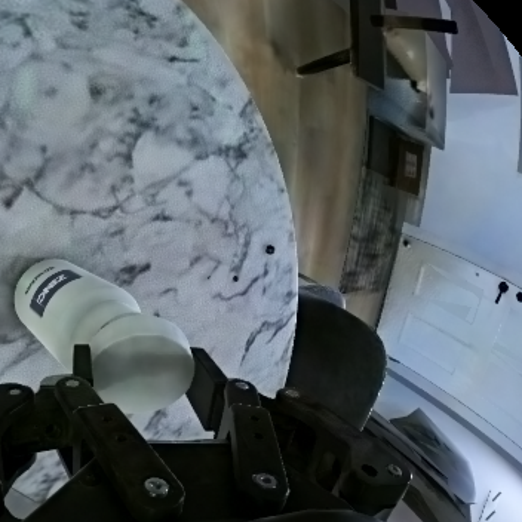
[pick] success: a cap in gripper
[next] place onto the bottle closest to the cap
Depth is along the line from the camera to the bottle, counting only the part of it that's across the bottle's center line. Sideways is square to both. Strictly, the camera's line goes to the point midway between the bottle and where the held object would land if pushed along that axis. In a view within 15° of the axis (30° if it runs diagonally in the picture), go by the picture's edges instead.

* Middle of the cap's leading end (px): [138, 357]
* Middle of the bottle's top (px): [124, 352]
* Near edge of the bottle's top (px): [97, 331]
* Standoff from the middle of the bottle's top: 14 mm
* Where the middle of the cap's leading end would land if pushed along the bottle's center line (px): [122, 345]
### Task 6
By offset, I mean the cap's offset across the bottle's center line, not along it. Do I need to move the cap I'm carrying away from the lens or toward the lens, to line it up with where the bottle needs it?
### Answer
I need to move it away from the lens.
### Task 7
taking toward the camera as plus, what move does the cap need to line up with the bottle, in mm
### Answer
-4 mm
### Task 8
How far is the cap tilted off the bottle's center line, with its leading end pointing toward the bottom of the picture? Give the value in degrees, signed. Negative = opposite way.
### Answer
-27
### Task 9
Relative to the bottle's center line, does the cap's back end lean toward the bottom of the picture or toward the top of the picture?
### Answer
Down
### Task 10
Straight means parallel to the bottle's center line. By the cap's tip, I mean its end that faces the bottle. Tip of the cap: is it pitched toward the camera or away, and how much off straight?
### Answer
Away, 11°
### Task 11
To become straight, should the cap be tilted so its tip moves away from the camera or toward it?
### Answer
It should be tilted so its tip moves toward the camera.
